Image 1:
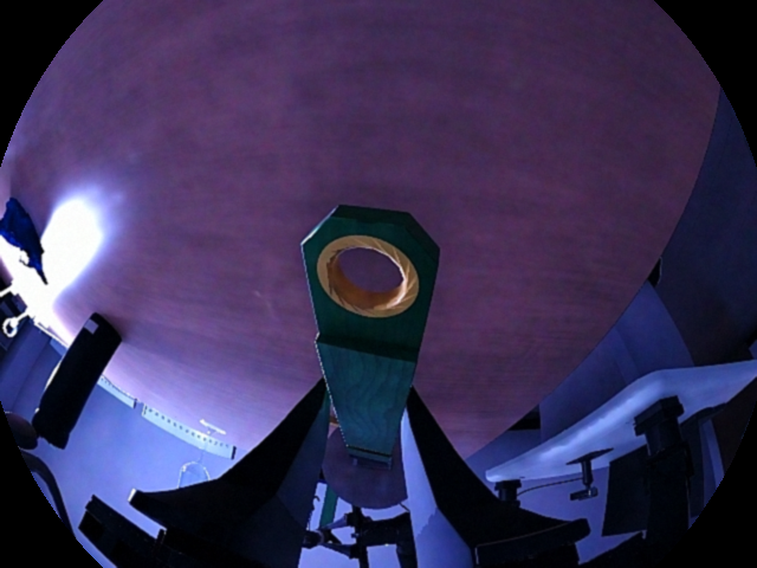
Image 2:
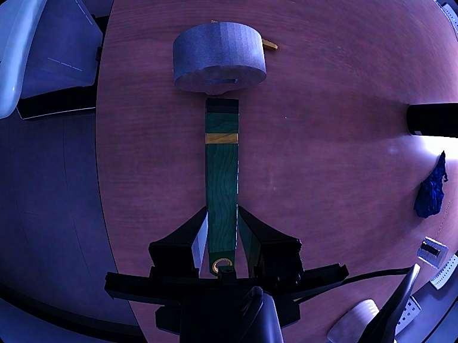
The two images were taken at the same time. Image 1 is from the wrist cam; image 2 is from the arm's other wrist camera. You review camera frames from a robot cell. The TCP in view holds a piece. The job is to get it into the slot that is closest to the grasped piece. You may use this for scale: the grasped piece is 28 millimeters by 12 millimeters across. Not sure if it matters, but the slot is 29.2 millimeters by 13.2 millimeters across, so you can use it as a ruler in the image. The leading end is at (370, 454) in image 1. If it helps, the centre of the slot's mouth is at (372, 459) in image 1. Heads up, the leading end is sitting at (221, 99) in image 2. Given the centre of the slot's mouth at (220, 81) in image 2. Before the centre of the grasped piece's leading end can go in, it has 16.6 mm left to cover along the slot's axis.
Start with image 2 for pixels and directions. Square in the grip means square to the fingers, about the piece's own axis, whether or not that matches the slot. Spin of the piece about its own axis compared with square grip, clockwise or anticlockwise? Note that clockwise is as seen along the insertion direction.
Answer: Clockwise
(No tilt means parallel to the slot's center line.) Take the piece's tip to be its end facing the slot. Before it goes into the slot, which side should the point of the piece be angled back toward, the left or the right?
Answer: It should be angled back toward the left.
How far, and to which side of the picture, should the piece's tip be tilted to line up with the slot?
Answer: 6° to the left
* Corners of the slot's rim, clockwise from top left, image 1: (355, 449), (392, 453), (390, 469), (352, 464)
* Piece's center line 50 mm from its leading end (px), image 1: (370, 436)
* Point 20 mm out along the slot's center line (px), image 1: (369, 454)
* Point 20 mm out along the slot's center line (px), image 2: (222, 103)
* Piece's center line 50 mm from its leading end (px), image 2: (221, 155)
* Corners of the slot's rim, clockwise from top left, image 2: (204, 80), (238, 78), (235, 82), (203, 84)
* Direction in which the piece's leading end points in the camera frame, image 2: [0.01, -0.98, -0.19]
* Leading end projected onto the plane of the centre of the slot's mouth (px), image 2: (220, 81)
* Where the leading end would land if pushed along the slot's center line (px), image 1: (372, 458)
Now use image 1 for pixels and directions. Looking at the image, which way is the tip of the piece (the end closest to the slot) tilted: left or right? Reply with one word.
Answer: left
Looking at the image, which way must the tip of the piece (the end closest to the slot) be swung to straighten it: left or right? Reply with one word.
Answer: right
